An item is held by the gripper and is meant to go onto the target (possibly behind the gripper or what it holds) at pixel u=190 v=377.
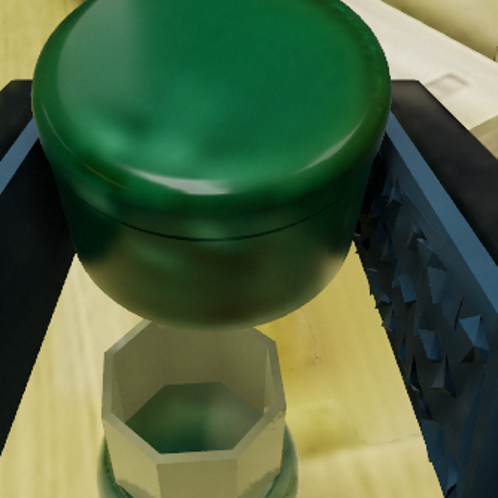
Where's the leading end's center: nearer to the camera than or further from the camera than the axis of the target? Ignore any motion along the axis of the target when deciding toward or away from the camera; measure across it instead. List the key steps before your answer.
Leading end at (211, 206), target at (190, 377)
Gap along the axis ≈ 33.1 mm
Pushed straight on, it lands at (214, 366)
Its miss has a component of 10.3 px further from the camera
Scale that way ≈ 5.6 px/mm
Offset = 10.3 / 5.6 = 1.8 mm
Answer: Further
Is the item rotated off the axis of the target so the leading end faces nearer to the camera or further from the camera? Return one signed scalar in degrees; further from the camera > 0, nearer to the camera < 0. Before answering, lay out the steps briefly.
Leading end at (211, 206)
20 mm back along its center line: (209, 85)
If it were straight, that would be at (208, 64)
The difference has a component of 18.0 px nearer to the camera
At about 5.41 px/mm, that's 18.0 / 5.41 = 3.3 mm
Its rear end leans asin(3.3 / 20) = 9° that way, so its leading end points further from the camera
Answer: 9
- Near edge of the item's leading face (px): (218, 334)
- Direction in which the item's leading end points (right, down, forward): [0.04, 0.61, 0.79]
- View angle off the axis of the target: 34°
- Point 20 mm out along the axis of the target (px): (185, 290)
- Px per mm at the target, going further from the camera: 5.7
